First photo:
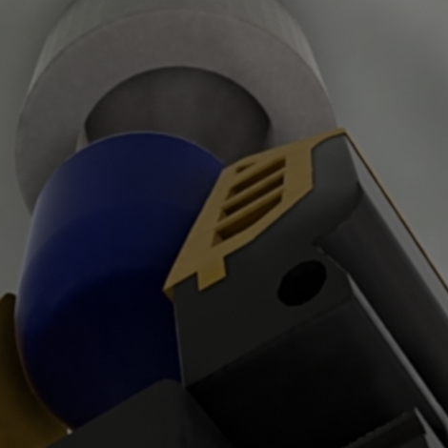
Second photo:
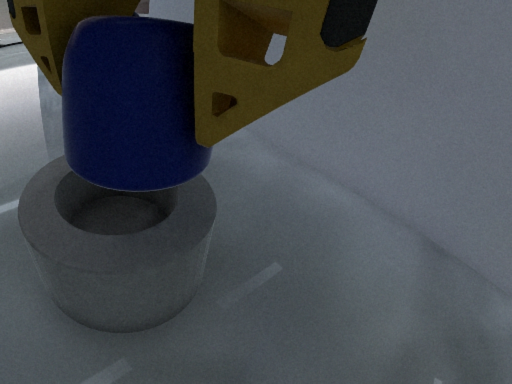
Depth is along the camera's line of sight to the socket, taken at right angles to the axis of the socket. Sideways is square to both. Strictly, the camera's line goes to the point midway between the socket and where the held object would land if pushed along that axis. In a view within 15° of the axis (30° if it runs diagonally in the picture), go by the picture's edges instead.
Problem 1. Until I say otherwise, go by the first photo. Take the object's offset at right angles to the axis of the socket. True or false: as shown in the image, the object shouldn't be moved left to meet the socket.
True
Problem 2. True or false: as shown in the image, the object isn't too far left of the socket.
False
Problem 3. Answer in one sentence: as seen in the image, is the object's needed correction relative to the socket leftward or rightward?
Its needed correction is rightward.
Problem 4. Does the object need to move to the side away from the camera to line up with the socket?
No
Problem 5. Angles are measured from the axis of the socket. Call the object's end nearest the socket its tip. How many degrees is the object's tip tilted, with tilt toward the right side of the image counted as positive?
-2°
